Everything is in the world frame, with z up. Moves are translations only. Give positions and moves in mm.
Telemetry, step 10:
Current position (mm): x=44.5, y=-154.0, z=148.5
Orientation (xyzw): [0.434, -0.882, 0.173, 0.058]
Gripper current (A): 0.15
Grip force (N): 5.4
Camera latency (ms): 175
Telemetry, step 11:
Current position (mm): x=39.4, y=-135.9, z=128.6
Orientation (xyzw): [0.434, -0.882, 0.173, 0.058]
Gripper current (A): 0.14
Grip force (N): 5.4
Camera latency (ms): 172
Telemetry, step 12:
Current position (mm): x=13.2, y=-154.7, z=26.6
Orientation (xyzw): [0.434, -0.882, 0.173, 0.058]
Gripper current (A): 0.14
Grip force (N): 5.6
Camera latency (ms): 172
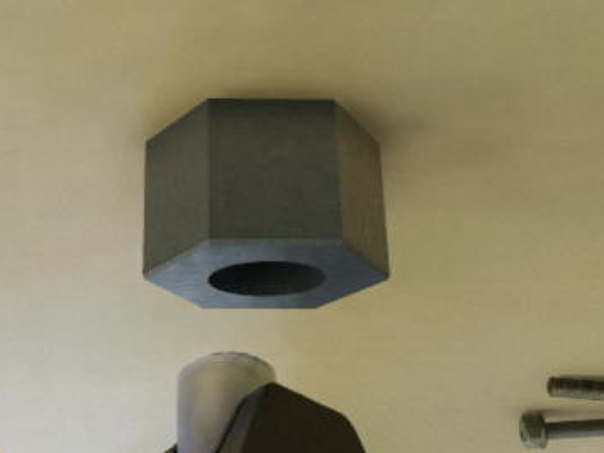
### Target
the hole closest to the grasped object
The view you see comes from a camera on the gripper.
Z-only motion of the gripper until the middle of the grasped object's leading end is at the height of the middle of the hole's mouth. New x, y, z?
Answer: x=13.2, y=-154.7, z=14.1
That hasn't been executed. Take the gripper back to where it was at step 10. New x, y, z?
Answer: x=44.5, y=-154.0, z=148.5
